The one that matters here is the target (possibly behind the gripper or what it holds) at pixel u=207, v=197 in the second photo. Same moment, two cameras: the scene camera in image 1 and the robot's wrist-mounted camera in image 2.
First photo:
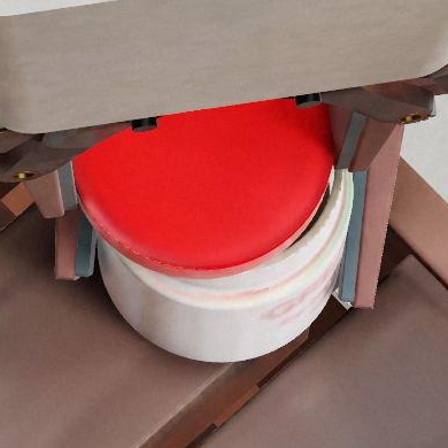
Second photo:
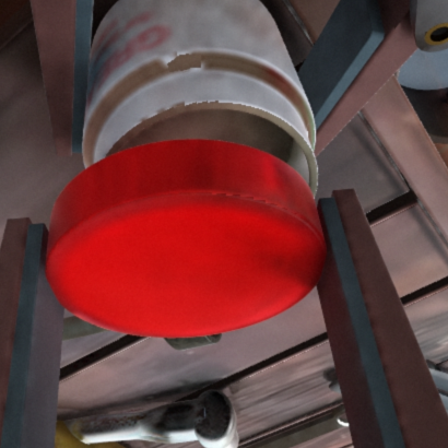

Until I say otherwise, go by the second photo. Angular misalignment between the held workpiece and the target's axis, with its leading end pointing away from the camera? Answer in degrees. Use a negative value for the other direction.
-8
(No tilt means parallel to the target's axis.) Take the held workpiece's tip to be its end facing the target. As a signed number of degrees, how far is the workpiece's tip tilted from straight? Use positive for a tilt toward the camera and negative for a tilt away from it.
+8°
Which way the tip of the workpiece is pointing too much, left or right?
It points too much to the right.
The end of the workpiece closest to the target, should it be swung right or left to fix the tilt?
It should be swung left.
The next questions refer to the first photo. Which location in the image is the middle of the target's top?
(225, 161)
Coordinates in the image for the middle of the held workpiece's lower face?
(199, 149)
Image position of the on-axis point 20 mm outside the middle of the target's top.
(228, 127)
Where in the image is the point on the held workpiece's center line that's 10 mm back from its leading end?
(200, 139)
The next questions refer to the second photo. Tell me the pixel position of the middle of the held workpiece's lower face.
(184, 229)
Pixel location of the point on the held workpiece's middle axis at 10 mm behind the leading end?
(187, 269)
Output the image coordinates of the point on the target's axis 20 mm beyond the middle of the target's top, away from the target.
(218, 265)
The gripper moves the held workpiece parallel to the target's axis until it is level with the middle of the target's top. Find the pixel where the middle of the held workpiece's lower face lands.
(181, 200)
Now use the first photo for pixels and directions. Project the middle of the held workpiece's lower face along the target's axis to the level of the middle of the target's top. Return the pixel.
(198, 165)
